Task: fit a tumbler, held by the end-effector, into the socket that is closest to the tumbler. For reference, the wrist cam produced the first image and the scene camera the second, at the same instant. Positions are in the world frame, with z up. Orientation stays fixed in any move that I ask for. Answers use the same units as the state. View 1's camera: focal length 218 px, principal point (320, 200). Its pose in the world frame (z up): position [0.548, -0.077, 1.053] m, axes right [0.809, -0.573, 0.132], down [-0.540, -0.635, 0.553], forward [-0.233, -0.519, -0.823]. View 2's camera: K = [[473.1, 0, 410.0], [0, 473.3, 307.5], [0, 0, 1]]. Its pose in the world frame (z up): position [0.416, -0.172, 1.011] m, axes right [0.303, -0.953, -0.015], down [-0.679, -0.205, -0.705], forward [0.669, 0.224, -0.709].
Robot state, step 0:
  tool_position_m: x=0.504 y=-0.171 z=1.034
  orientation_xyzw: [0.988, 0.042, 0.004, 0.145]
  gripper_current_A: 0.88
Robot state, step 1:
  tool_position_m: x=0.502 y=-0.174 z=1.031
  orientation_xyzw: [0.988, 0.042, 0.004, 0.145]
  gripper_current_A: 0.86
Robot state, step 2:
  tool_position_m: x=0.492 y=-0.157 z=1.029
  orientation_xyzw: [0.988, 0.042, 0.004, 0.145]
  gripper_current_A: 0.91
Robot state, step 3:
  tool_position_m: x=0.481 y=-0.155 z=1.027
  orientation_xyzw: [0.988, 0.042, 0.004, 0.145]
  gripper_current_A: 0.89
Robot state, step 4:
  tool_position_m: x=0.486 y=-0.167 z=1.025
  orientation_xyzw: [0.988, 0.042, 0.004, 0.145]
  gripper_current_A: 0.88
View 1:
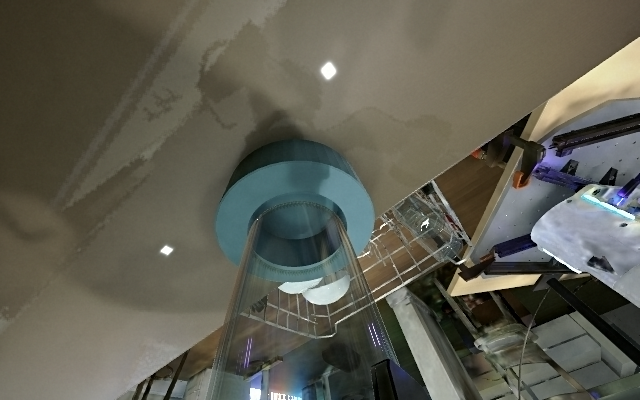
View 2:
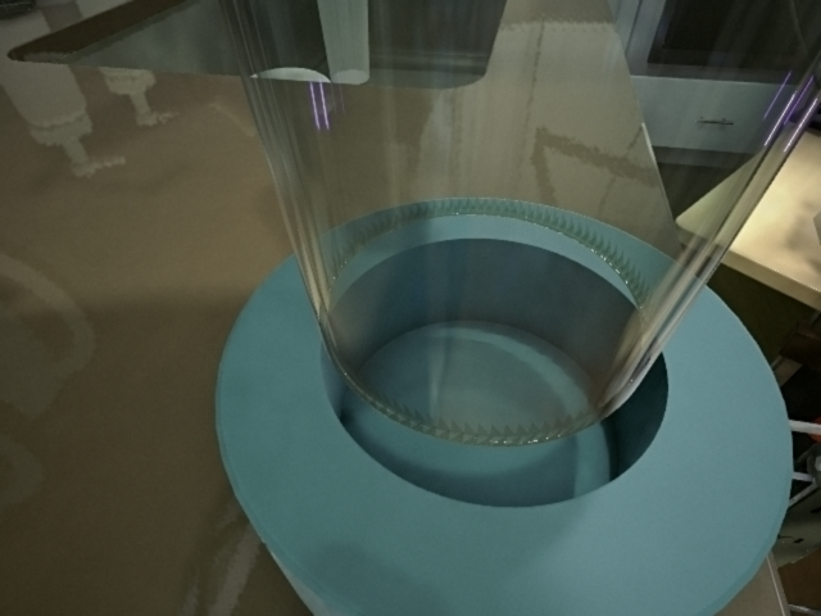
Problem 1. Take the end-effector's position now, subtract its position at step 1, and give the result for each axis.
x=-0.016 y=0.007 z=-0.006
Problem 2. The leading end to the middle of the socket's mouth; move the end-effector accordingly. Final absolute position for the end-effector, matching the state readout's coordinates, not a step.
x=0.485 y=-0.170 z=1.016
